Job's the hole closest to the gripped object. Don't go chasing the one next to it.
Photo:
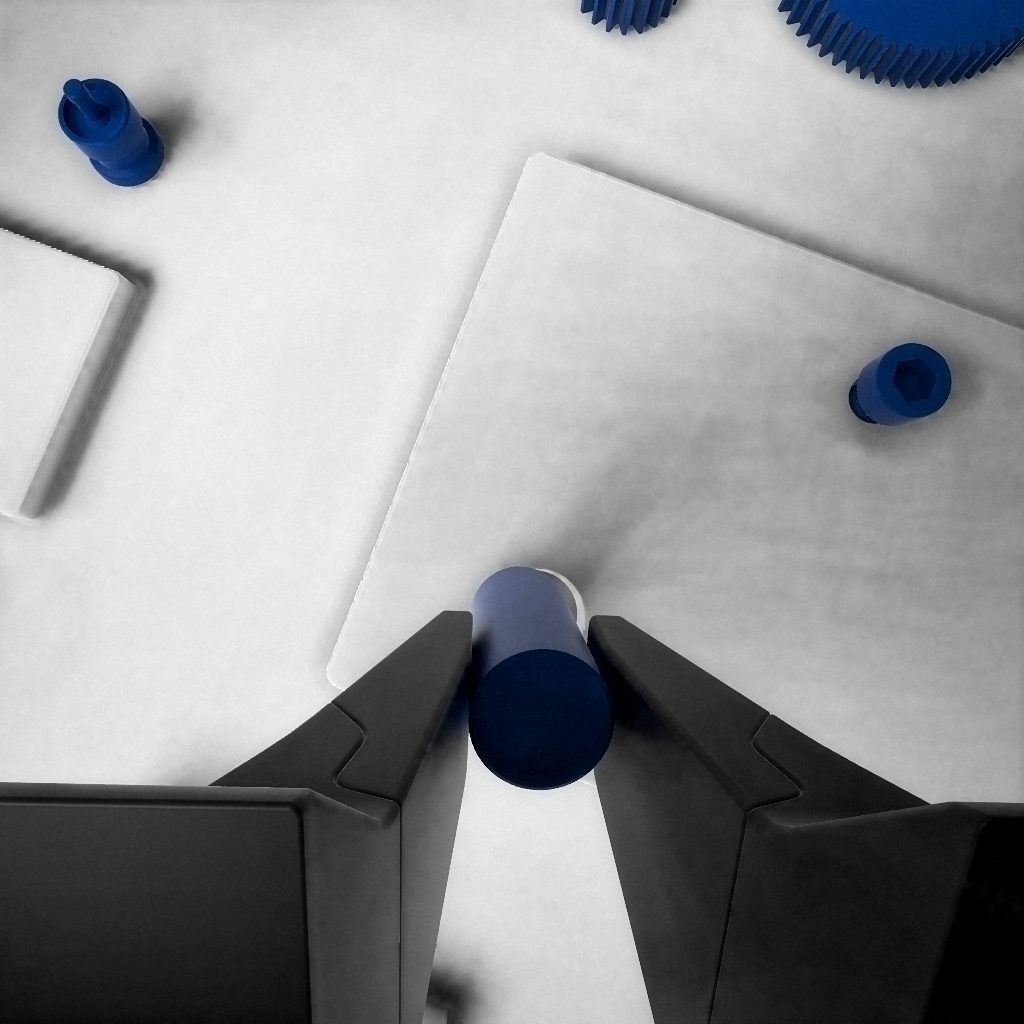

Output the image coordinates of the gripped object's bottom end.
(518, 612)

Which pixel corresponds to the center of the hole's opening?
(537, 616)

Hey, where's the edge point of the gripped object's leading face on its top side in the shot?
(519, 565)

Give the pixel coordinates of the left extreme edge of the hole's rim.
(489, 616)

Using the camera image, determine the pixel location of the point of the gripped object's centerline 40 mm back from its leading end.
(536, 693)

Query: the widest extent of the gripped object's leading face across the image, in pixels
95 px

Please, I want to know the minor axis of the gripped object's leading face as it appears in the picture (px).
92 px

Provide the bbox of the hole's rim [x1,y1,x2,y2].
[489, 568, 584, 665]

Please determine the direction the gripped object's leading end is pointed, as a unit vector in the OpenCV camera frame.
[-0.04, -0.12, 0.99]

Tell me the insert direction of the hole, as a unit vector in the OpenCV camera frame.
[-0.01, 0.09, 1.00]

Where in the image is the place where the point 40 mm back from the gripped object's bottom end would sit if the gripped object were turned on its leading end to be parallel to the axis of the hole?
(526, 624)

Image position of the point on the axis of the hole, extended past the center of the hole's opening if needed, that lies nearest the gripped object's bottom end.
(538, 618)

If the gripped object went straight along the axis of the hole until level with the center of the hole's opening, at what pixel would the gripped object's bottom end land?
(517, 611)

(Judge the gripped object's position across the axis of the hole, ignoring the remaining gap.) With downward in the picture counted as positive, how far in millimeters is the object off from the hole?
-0.9 mm

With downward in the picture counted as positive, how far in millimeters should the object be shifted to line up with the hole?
+0.9 mm

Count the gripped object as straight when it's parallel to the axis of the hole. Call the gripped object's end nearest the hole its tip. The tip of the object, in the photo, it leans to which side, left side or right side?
left

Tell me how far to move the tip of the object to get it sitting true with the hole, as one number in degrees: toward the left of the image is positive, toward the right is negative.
-1.7°

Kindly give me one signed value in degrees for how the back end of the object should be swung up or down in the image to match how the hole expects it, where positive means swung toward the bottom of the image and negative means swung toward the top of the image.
-11.9°

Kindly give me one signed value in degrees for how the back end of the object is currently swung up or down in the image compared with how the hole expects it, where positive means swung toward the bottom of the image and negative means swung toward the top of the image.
+11.9°
